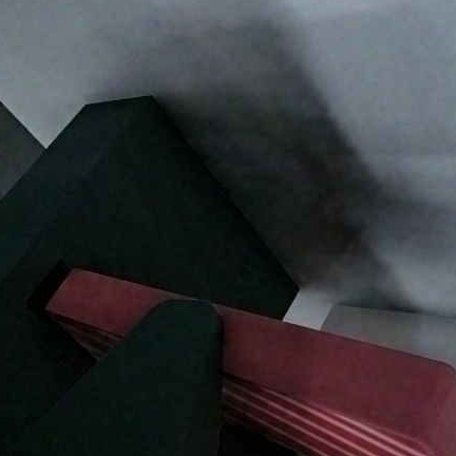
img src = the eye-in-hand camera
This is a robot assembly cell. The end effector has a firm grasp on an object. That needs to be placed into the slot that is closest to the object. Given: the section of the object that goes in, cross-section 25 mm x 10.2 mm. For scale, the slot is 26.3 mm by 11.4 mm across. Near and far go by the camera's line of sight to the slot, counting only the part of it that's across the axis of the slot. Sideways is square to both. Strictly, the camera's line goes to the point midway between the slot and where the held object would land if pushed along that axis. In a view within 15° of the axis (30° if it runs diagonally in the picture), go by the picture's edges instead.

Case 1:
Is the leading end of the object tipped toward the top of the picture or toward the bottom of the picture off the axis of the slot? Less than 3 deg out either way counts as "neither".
neither
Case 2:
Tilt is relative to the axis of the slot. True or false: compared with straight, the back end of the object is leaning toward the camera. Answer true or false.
false
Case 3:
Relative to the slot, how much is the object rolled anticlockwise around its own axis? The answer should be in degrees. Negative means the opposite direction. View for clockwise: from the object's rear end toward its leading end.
0.8
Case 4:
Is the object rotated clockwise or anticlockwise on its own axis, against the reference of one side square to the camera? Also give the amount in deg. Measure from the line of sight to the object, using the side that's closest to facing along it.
19.2 deg clockwise
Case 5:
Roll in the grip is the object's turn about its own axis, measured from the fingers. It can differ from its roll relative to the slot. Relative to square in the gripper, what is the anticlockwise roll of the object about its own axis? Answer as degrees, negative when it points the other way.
-1.1
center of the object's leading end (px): [93, 322]
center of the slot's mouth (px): [84, 319]
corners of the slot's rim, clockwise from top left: [60, 258], [137, 333], [107, 377], [24, 303]
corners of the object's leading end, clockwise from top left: [71, 265], [139, 335], [113, 376], [40, 308]
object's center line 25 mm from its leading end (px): [180, 352]
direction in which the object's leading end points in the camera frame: [-0.72, -0.07, 0.69]
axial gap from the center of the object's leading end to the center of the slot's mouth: 3 mm
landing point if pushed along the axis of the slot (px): [84, 319]
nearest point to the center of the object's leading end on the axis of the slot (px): [93, 322]
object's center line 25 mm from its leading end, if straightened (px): [171, 348]
